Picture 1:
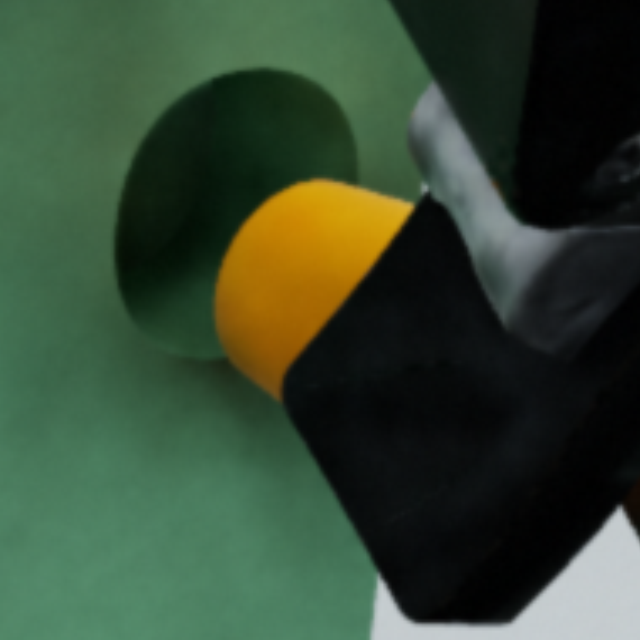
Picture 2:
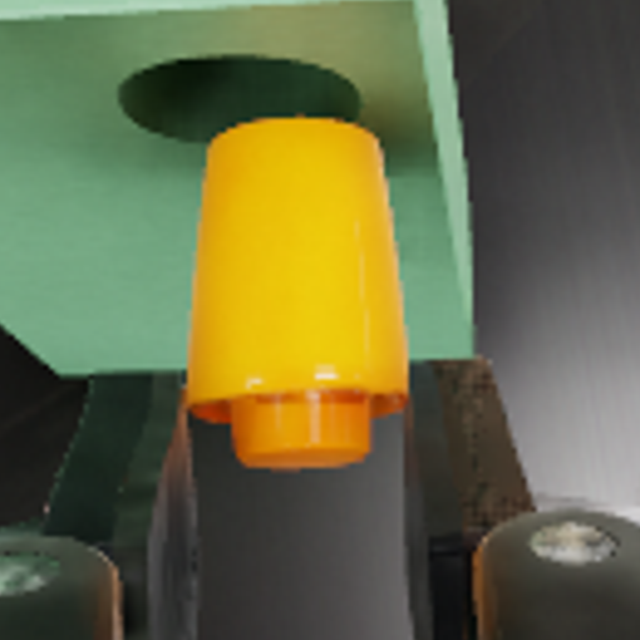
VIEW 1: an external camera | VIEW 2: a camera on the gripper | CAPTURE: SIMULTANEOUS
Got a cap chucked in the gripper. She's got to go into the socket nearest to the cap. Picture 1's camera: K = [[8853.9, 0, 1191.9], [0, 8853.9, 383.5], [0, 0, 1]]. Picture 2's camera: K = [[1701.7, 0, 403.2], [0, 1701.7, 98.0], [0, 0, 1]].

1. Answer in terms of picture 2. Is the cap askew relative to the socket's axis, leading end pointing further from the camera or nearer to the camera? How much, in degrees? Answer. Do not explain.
1° nearer
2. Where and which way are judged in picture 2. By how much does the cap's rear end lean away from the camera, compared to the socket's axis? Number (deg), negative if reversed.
1
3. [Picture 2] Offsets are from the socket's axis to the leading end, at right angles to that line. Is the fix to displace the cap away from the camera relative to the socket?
No
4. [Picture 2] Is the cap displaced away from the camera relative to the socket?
Yes
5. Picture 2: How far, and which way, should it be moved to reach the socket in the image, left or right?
4.6 mm left
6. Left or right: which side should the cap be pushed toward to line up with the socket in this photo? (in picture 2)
left
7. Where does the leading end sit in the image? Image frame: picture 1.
[296, 280]
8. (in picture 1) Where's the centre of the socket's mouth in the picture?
[237, 213]
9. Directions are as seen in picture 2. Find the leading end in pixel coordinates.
[293, 144]
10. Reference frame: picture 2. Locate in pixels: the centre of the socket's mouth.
[240, 103]
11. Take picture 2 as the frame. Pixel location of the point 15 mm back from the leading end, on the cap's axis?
[297, 311]
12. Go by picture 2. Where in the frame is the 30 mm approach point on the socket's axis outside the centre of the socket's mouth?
[236, 454]
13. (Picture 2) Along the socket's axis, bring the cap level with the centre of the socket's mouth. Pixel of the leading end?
[293, 120]
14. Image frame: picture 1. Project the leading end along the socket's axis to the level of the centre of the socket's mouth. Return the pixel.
[276, 271]
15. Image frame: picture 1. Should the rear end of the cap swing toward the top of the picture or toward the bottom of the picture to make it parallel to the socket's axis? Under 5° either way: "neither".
neither
